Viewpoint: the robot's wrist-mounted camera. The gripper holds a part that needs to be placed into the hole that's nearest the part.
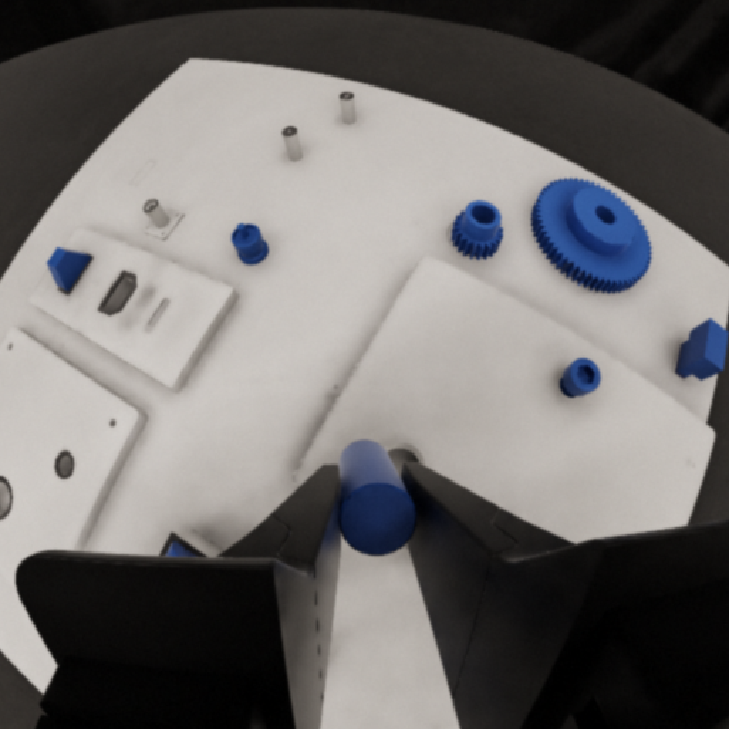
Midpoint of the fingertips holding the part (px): [364, 483]
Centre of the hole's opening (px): [401, 466]
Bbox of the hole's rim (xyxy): [377, 443, 424, 490]
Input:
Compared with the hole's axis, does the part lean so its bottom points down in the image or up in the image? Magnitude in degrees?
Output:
20 deg up
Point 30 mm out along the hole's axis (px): [406, 456]
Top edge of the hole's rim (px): [400, 442]
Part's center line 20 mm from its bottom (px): [369, 481]
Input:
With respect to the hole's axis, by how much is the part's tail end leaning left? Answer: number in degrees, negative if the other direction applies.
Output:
-5
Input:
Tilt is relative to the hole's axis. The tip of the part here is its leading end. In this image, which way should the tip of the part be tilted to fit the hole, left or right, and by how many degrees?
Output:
Right, 5 degrees
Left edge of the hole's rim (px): [377, 467]
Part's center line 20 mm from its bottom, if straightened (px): [362, 456]
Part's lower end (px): [364, 464]
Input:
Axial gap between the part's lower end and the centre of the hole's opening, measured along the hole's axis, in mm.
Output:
Hard to tell when looking along the axis: probably 13 to 30 mm. A look from the side would help.
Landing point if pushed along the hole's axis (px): [366, 469]
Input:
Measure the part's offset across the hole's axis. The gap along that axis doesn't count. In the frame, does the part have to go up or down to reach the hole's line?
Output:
It has to go up in the frame.
